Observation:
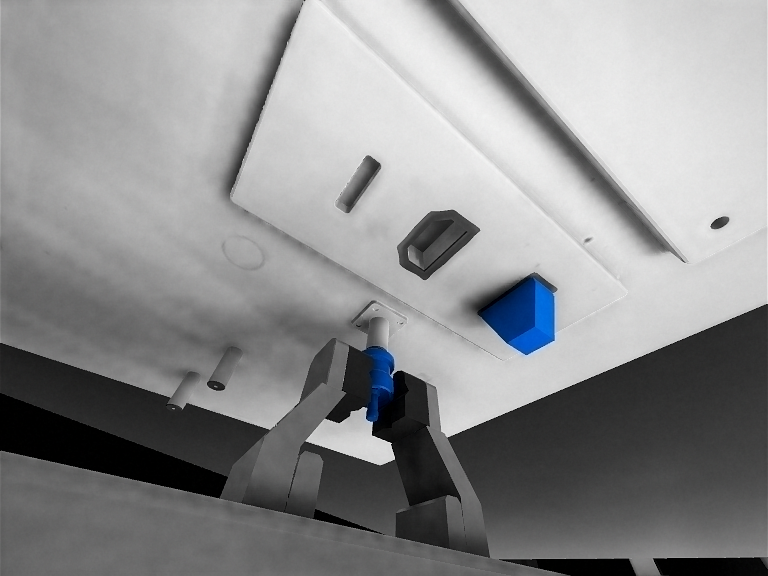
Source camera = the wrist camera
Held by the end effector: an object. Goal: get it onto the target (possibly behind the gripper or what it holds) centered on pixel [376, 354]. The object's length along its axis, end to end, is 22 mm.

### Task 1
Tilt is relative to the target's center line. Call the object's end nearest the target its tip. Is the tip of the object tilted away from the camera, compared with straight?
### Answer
Yes
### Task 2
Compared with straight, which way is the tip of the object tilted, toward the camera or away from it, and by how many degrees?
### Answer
Away from the camera, 4°
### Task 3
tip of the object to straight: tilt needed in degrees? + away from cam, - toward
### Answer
-4°
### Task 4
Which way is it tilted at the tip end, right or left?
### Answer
left
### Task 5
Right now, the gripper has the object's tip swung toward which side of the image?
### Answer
Left
